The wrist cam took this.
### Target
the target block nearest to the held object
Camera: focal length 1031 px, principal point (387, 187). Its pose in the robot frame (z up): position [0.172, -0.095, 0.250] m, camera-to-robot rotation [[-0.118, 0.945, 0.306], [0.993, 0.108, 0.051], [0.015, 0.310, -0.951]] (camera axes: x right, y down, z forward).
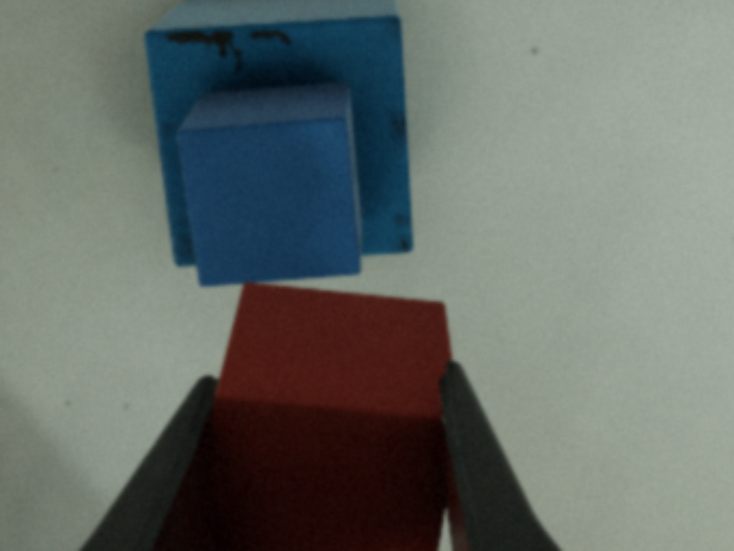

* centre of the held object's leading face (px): (334, 378)
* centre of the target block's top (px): (270, 205)
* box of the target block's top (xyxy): [174, 116, 361, 289]
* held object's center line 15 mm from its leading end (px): (330, 441)
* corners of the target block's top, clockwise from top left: (174, 130), (347, 116), (361, 277), (197, 289)
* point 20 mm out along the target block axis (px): (258, 247)
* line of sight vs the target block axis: 20 degrees
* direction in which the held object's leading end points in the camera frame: [-0.01, -0.38, 0.93]
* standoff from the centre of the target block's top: 37.5 mm
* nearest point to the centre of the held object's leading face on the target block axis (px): (245, 292)
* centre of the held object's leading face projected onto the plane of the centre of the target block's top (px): (341, 277)

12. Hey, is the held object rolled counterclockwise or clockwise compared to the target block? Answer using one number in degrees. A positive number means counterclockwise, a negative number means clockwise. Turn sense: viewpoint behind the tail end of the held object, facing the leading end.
-11

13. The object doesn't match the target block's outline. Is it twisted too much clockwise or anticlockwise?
clockwise

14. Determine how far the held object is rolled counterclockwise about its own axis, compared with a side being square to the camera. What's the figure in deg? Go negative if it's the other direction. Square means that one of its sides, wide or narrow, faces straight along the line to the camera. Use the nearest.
-3

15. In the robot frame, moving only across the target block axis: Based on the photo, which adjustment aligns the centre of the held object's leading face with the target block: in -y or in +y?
-y

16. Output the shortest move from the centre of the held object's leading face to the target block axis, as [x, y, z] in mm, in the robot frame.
[-12.1, -13.8, 0.0]

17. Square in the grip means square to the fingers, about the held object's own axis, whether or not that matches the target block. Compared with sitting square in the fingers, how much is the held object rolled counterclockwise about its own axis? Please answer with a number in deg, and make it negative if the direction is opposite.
-10

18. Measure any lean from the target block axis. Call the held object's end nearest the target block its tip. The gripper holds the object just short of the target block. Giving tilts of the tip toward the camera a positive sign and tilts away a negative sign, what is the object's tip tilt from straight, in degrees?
+4°

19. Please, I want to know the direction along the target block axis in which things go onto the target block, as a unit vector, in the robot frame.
[0.00, 0.00, -1.00]

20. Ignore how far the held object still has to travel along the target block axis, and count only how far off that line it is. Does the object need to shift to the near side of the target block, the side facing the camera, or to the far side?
near

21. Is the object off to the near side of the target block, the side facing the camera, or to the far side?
far
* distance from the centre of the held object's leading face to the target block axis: 18.3 mm
